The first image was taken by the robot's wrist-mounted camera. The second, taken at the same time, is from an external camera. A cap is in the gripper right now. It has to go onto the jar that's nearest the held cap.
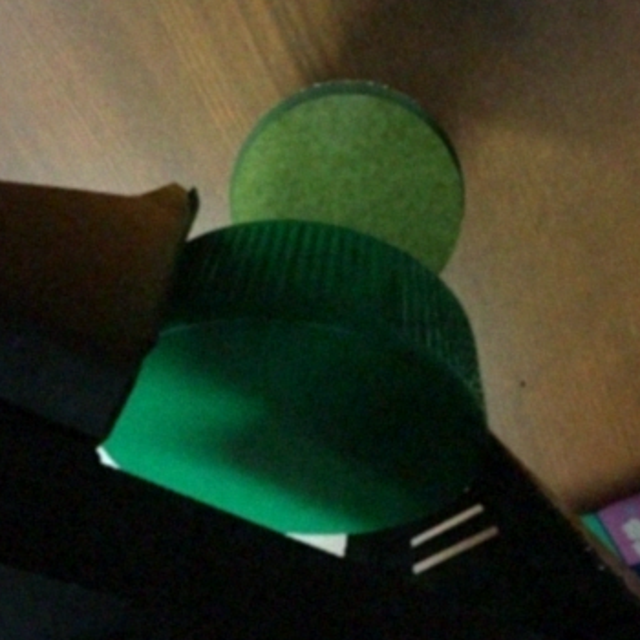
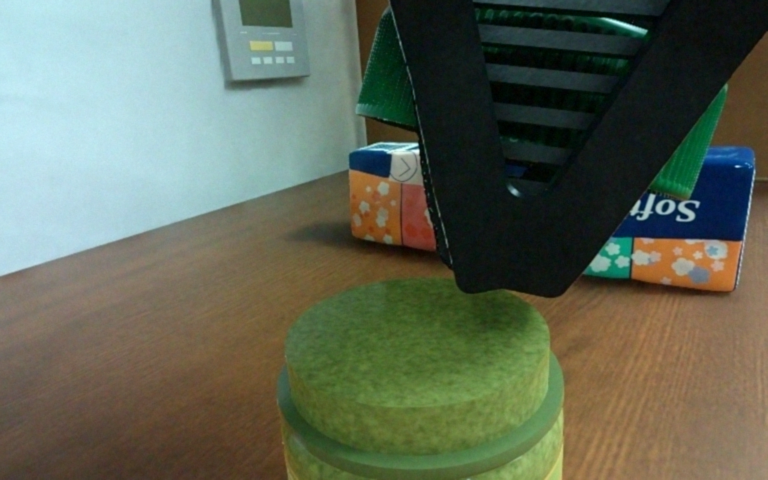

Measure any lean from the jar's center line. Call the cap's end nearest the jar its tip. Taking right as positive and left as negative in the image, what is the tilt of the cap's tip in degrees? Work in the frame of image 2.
-18°

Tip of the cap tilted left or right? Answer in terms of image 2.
Left

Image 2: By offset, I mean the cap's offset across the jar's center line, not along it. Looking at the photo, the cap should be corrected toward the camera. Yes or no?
Yes

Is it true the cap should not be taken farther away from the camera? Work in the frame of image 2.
Yes

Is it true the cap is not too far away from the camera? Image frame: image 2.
No

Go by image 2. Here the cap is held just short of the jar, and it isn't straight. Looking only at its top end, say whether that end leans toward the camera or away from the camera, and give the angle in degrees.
Away from the camera, 9°

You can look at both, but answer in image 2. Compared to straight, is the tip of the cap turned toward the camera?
Yes

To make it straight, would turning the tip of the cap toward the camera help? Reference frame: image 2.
No

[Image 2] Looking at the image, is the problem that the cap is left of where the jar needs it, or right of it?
It's right of it.
